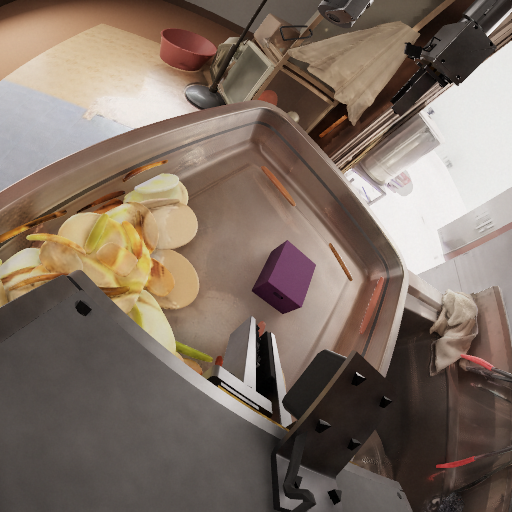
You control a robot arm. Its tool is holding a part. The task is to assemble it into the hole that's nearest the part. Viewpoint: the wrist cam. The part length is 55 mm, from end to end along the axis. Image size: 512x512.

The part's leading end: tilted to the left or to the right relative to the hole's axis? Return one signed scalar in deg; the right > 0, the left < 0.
3
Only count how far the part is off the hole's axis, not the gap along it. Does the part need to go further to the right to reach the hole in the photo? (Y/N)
Y
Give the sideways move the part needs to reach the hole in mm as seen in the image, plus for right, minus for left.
+1.8 mm
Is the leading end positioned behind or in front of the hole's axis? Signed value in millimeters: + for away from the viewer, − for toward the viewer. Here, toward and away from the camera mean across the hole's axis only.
4.9
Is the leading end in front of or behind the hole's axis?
Behind
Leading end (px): (263, 321)
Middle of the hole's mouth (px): (278, 295)
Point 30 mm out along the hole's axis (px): (263, 329)
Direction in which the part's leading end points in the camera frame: [0.43, -0.66, 0.61]
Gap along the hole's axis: 21.8 mm
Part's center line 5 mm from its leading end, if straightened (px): (261, 327)
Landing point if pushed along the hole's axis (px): (274, 297)
